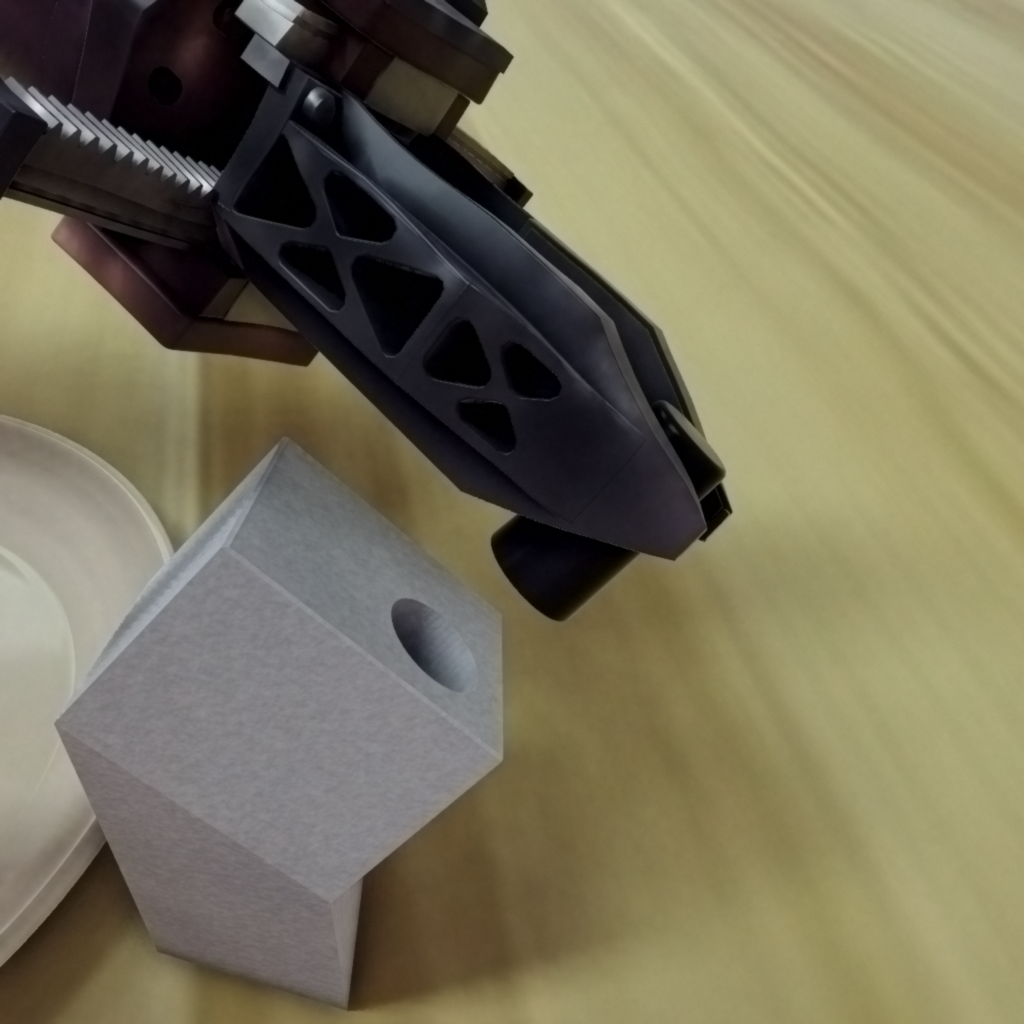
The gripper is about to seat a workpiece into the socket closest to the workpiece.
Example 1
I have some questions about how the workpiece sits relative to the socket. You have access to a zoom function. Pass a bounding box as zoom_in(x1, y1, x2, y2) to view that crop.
zoom_in(310, 400, 840, 930)
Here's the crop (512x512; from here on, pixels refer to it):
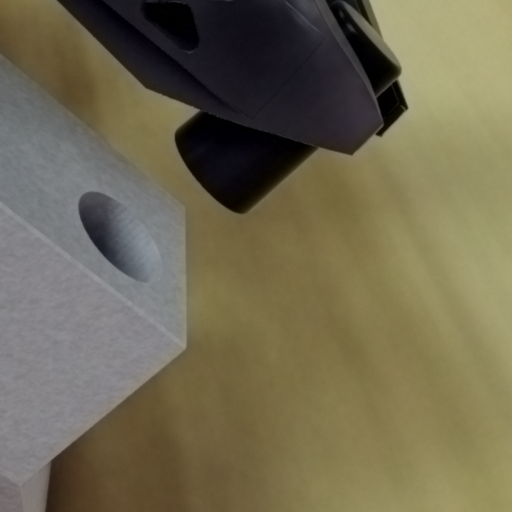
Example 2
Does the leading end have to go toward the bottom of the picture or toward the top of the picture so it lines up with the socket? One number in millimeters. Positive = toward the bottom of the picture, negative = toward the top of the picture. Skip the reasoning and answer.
-1.9
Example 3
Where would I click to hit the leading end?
(212, 170)
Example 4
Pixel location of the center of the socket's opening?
(121, 236)
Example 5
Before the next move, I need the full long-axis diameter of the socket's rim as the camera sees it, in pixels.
114 px
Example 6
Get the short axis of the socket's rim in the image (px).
50 px
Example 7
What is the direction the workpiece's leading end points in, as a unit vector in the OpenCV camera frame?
[-0.71, 0.63, 0.30]
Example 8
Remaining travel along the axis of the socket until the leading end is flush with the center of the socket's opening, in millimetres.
18.3 mm
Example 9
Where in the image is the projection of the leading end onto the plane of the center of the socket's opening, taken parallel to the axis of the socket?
(128, 246)
